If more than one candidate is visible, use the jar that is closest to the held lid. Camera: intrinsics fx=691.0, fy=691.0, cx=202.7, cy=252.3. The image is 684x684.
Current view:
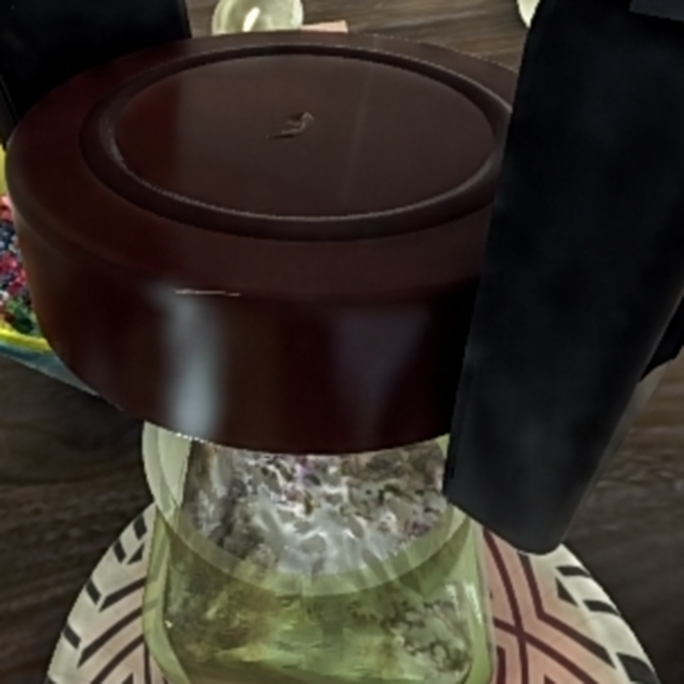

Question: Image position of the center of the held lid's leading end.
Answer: (291,249)
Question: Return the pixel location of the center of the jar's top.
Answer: (305,421)
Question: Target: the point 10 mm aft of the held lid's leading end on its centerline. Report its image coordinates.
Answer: (297,147)
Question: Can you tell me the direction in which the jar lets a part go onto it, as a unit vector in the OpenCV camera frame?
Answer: [0.15, 0.72, 0.68]
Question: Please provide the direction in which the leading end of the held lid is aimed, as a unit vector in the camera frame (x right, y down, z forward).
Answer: [0.02, 0.81, 0.58]
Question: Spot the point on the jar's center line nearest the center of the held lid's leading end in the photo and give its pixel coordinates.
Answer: (290,247)
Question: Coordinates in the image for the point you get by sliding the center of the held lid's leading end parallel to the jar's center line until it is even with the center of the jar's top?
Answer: (306,422)
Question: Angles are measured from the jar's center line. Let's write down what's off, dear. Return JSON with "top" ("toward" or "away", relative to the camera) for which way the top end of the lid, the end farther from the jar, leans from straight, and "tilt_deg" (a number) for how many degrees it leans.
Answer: {"top": "away", "tilt_deg": 8}
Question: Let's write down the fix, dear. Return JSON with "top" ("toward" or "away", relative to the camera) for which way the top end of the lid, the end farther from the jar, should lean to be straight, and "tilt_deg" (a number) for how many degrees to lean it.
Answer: {"top": "toward", "tilt_deg": 8}
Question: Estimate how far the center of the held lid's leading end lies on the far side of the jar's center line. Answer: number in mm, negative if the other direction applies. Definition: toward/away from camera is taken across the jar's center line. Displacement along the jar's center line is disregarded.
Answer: -0.2
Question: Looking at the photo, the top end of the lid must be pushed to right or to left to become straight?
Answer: left
